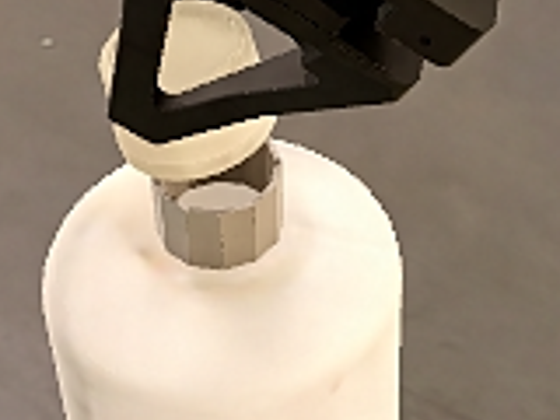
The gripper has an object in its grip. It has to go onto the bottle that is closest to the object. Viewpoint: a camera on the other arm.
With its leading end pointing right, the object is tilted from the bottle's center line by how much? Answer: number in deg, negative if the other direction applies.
+9

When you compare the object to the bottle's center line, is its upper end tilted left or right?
left

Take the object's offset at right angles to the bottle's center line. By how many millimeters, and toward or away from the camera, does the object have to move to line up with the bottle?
8 mm toward the camera.

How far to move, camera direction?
8 mm toward the camera.

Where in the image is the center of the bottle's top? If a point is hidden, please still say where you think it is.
[216, 166]

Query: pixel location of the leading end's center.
[198, 124]

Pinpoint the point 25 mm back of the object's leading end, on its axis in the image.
[175, 48]

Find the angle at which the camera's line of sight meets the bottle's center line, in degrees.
44 degrees

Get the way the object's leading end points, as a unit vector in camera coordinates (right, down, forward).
[0.14, 0.65, 0.75]

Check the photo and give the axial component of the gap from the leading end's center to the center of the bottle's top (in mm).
6 mm

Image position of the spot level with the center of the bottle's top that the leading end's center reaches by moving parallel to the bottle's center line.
[199, 143]
